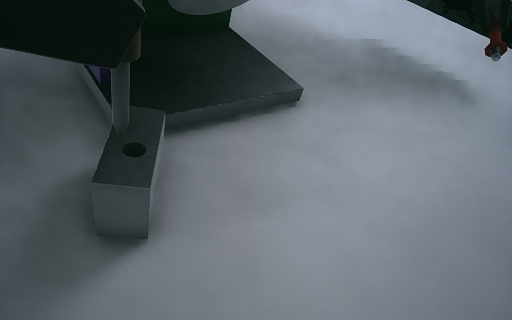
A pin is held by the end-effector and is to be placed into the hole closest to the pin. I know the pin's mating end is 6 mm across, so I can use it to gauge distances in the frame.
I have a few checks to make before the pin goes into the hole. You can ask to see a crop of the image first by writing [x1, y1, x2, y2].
[60, 80, 180, 200]
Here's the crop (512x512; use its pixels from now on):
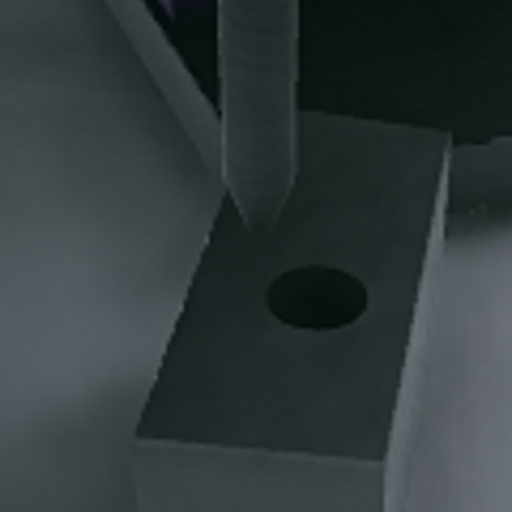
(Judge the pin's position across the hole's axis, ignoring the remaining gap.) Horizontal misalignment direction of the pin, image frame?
left
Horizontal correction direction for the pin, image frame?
right
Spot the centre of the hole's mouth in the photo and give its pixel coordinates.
[317, 297]
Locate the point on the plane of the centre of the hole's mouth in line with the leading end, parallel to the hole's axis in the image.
[261, 290]
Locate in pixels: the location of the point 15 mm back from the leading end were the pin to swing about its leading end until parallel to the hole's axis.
[255, 93]
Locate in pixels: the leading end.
[259, 227]
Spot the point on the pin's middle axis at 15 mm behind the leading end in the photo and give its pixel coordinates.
[258, 95]
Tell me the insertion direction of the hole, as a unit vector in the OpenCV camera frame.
[-0.24, 0.72, 0.65]
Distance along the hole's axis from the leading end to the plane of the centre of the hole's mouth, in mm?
8 mm
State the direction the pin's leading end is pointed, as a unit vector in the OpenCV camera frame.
[-0.26, 0.71, 0.65]
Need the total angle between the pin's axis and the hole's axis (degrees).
1
